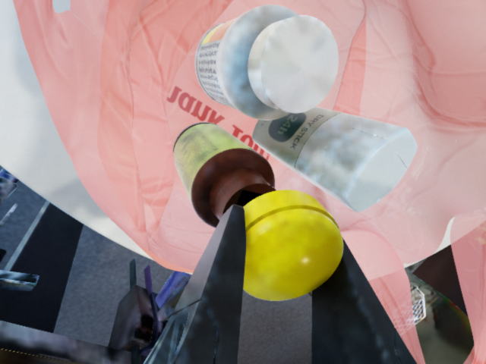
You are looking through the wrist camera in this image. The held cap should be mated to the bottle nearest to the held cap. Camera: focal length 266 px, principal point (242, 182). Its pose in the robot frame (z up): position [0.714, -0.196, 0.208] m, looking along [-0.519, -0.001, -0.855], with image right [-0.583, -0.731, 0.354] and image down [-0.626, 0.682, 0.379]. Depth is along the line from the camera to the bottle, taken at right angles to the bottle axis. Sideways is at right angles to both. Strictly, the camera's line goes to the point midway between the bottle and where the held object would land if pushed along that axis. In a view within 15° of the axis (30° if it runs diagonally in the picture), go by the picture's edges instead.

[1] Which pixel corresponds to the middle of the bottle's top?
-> (253, 213)
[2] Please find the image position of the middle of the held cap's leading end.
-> (277, 234)
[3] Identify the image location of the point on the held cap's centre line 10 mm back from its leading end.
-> (286, 252)
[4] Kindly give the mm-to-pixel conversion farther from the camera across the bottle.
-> 1.7
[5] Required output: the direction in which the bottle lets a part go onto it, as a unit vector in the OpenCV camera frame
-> [-0.35, -0.38, 0.86]
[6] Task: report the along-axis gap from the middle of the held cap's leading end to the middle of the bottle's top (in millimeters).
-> 26
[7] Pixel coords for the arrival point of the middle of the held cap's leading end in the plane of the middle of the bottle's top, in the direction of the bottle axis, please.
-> (251, 203)
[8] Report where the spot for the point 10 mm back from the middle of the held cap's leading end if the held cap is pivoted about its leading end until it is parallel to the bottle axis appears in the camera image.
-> (291, 250)
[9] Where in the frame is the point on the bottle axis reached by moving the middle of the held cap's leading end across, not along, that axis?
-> (279, 245)
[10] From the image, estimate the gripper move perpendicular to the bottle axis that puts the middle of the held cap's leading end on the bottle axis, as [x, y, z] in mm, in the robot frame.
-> [-5.0, 2.5, 0.0]
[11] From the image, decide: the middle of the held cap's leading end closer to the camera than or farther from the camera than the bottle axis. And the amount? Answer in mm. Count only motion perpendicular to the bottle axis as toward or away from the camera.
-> 5 mm closer
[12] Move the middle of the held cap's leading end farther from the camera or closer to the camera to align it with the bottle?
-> Farther
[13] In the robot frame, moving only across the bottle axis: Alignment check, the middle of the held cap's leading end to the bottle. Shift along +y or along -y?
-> +y
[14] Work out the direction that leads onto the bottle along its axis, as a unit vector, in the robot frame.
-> [0.00, 0.00, -1.00]
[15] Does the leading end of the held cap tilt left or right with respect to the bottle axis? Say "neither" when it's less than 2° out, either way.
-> Right
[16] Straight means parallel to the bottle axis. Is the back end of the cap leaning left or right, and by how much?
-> Left, 10°
